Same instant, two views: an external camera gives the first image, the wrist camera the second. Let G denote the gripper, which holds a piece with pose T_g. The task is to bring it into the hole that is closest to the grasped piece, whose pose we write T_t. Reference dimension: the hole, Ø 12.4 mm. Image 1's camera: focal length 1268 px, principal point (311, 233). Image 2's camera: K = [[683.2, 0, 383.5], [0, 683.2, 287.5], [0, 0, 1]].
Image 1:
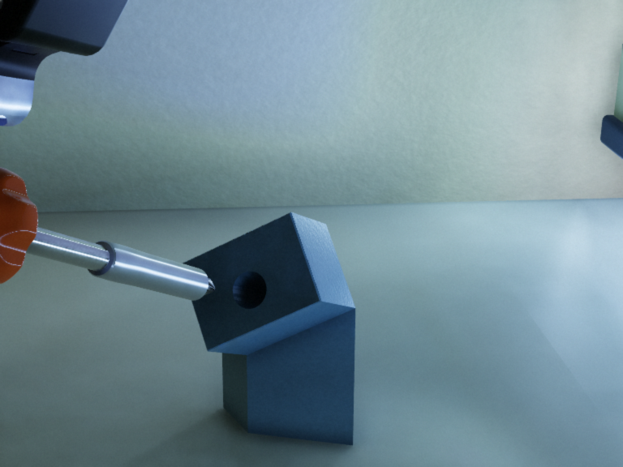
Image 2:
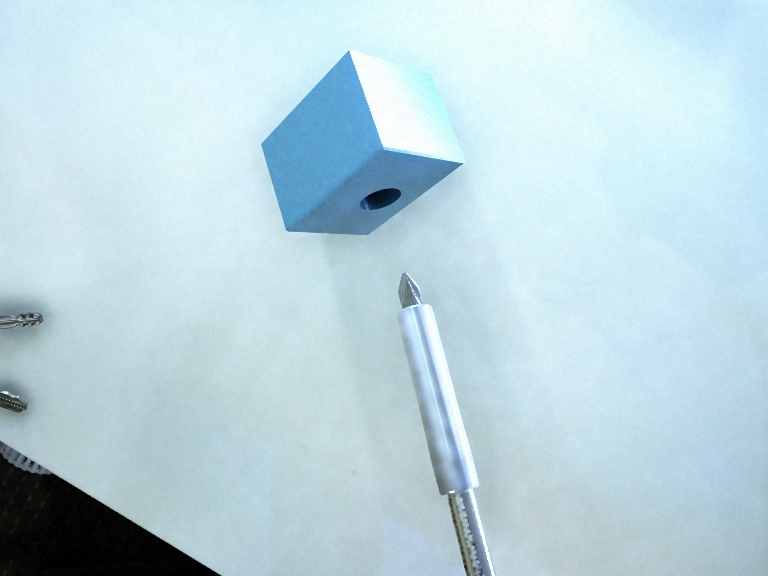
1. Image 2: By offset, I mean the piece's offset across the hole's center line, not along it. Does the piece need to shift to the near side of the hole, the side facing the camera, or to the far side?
near
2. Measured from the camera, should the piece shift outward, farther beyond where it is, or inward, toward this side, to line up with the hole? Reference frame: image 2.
Inward
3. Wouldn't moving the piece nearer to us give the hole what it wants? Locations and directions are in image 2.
Yes
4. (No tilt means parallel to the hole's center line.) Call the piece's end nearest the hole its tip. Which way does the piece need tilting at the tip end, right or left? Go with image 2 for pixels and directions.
Left
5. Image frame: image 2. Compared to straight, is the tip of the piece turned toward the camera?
No
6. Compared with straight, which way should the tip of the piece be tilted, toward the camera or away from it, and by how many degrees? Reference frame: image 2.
Toward the camera, 2°
